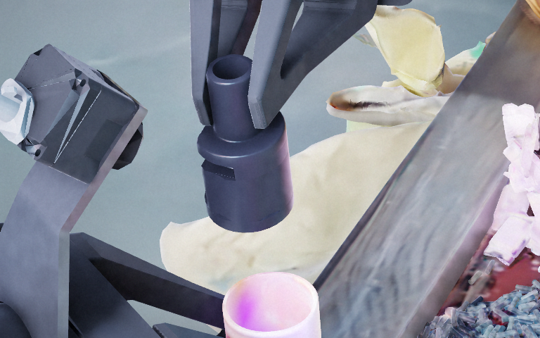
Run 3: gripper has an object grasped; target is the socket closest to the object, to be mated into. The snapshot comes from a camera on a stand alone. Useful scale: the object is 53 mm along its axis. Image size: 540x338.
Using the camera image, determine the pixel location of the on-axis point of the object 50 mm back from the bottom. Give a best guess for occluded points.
[231, 75]
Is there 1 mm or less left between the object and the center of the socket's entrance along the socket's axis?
no
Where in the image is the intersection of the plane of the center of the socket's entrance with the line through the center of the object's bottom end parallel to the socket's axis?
[259, 286]
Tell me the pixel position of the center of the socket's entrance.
[270, 301]
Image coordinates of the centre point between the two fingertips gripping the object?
[228, 114]
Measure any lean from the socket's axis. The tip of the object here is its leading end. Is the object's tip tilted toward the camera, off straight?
No.
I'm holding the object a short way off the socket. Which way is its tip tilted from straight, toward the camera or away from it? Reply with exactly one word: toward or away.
away
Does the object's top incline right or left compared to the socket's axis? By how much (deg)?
left, 1°
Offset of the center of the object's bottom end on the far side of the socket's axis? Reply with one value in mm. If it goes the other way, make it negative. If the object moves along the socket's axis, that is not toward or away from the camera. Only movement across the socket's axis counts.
8.0
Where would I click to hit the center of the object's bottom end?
[250, 203]
